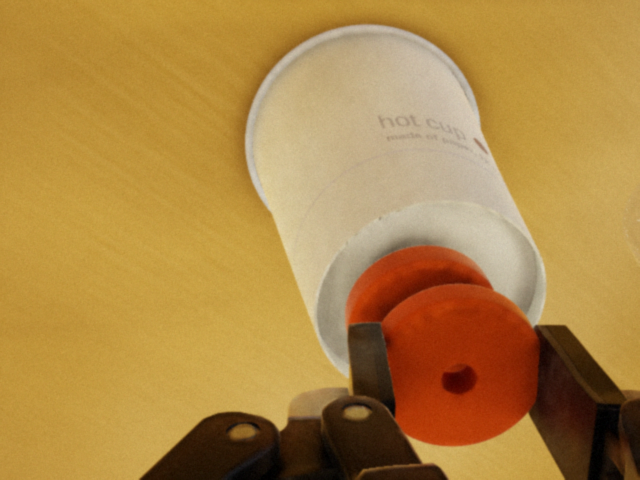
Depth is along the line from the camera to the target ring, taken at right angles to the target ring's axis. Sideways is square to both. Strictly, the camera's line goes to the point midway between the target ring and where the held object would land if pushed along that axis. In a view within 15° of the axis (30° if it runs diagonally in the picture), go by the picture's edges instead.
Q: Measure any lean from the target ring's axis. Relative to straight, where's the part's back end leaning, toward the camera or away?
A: It's leaning toward the camera.
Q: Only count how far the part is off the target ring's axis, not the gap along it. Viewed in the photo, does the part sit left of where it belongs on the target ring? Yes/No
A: No
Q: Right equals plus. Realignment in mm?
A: -3.3 mm
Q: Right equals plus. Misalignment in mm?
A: 3.3 mm
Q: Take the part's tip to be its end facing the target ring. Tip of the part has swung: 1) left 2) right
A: 2
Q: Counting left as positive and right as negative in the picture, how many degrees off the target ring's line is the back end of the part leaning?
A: 3°
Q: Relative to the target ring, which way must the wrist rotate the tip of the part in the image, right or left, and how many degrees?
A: Left, 3 degrees
